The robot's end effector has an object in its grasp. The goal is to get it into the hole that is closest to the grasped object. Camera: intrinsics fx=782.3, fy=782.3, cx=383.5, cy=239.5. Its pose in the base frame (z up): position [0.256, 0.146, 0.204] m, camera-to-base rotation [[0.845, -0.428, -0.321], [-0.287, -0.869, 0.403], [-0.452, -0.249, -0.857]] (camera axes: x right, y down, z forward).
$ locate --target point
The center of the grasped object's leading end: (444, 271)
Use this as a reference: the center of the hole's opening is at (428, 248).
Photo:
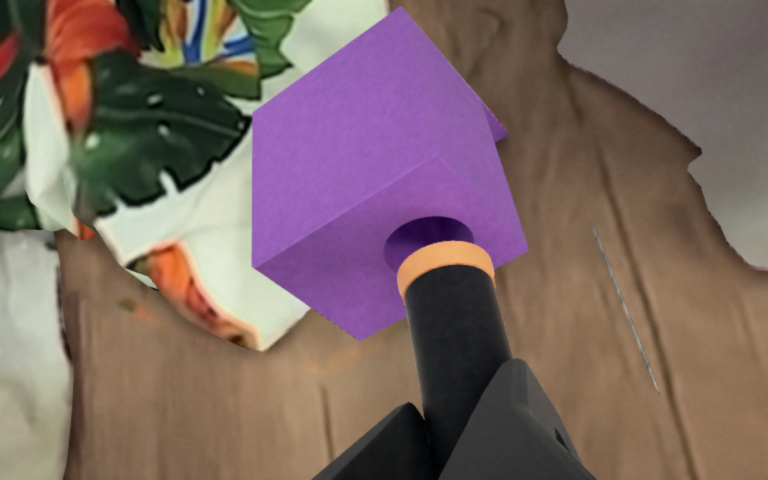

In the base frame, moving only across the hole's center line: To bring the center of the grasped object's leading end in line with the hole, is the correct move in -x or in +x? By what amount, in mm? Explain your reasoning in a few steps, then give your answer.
Move right ≈ -2.1 mm, along [0.93, -0.13, -0.34]
Move away from the camera ≈ 5.6 mm, along [-0.36, -0.33, -0.87]
x: -2.1 × 0.93 + 5.6 × -0.36 = -4.0 mm
Answer: -x, 4.0 mm
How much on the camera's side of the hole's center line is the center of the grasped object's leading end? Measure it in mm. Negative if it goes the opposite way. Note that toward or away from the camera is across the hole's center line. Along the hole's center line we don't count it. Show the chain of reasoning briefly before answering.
Leading end at (444, 271), hole at (428, 248)
Gap along the axis ≈ 11.7 mm
Pushed straight in, it lands at (435, 229)
Its miss has a component of 17.9 px toward the camera
Scale that way ≈ 3.18 px/mm
Offset = 17.9 / 3.18 = 5.6 mm
Answer: 5.6
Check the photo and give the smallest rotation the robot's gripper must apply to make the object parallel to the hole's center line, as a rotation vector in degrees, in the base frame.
[-1, 0, 0]
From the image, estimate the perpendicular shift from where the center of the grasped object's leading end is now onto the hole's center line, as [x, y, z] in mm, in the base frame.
[-4.0, -1.6, -4.2]
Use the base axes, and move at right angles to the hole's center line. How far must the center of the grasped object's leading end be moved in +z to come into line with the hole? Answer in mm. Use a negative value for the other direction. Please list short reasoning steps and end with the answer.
Move right ≈ -2.1 mm, along [0.93, -0.13, -0.34]
Move away from the camera ≈ 5.6 mm, along [-0.36, -0.33, -0.87]
z: -2.1 × -0.34 + 5.6 × -0.87 = -4.2 mm
Answer: -4.2
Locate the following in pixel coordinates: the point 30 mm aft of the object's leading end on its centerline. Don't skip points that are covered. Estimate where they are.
(473, 403)
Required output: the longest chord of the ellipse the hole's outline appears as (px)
92 px
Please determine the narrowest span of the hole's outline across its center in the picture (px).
61 px
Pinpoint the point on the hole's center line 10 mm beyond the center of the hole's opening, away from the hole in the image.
(436, 284)
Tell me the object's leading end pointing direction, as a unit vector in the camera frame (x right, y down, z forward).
[-0.12, -0.73, 0.67]
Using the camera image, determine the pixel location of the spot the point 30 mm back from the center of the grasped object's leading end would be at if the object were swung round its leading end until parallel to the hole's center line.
(472, 402)
